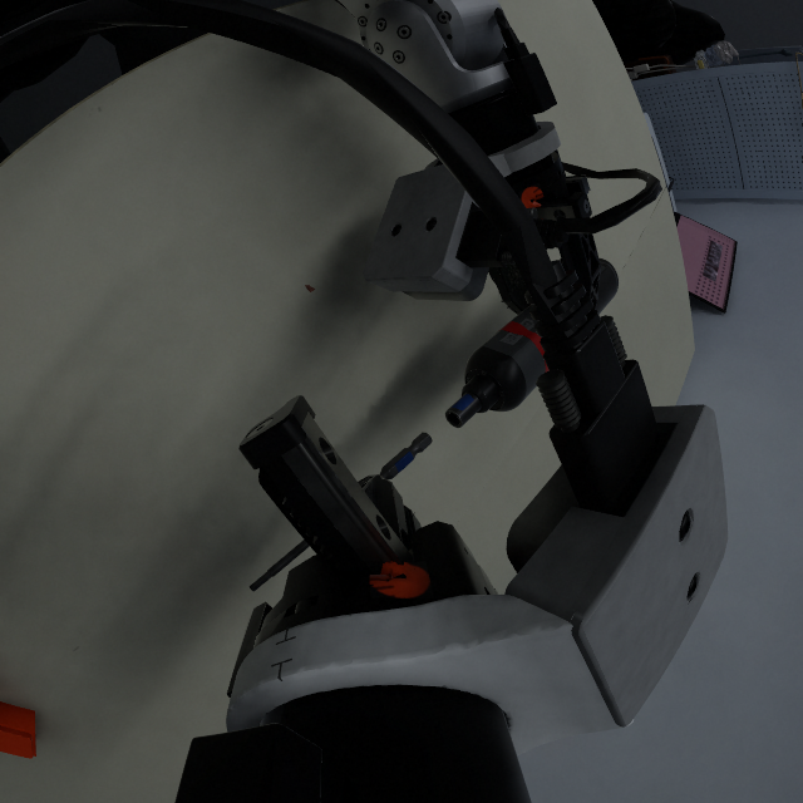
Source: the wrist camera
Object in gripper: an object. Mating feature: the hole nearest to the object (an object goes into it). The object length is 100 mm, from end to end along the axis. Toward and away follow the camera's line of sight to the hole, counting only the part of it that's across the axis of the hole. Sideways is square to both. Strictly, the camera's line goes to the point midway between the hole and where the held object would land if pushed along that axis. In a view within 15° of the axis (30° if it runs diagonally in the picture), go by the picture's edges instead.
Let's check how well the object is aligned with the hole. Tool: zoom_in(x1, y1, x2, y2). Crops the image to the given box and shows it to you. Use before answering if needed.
zoom_in(380, 350, 510, 480)
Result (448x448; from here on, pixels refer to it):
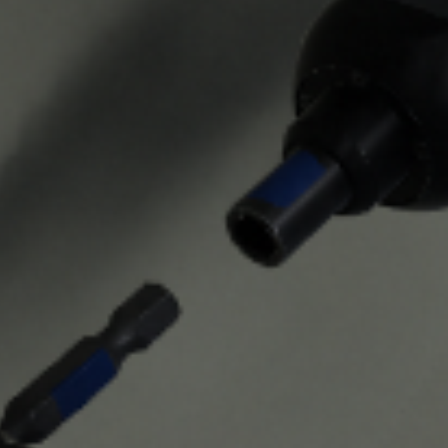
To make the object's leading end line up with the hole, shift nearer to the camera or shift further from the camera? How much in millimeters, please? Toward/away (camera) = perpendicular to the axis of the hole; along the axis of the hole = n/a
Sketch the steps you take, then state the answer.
Leading end at (165, 299), hole at (253, 238)
Gap along the axis ≈ 13.6 mm
Pushed straight in, it lands at (231, 239)
Its miss has a component of 17.5 px further from the camera
Scale that way ≈ 3.86 px/mm
Offset = 17.5 / 3.86 = 4.5 mm
=> Nearer, 4.5 mm
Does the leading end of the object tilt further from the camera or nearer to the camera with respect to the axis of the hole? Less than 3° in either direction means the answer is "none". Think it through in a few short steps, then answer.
Leading end at (165, 299)
20 mm back along its center line: (58, 393)
If it were straight, that would be at (59, 393)
The difference has a component of 0.9 px further from the camera
At about 2.94 px/mm, that's 0.9 / 2.94 = 0.3 mm
Its rear end leans asin(0.3 / 20) = 1° that way, so its leading end points nearer to the camera
=> none
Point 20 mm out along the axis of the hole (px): (153, 329)
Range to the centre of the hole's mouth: 19.0 cm
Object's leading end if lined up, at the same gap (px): (187, 298)
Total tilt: 1°
